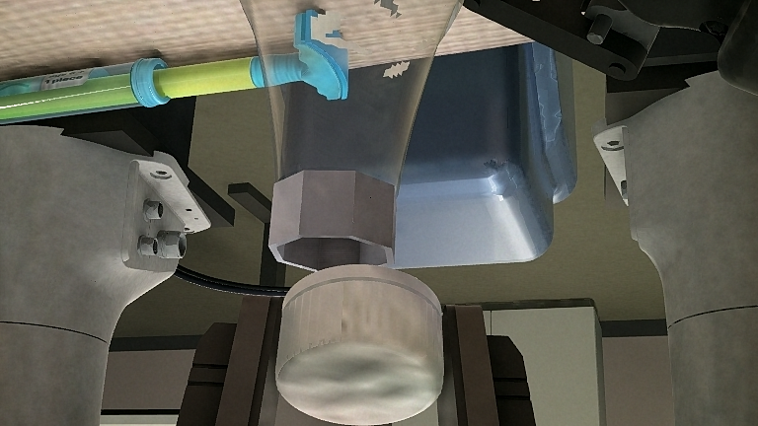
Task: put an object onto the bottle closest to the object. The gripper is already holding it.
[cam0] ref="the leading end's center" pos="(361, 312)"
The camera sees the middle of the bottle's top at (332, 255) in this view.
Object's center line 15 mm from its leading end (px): (359, 379)
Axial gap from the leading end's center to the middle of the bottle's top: 11.5 mm
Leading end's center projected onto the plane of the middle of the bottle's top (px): (364, 257)
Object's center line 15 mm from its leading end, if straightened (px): (358, 389)

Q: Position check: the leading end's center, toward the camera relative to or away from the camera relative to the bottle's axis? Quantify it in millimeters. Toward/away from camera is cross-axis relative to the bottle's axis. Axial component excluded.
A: Away, 0.2 mm

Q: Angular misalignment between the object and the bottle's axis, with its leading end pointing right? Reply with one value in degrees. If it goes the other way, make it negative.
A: 0

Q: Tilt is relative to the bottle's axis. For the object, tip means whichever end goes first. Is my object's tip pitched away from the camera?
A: Yes.

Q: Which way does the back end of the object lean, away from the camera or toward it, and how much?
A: Toward the camera, 21 degrees.
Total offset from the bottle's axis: 6.4 mm
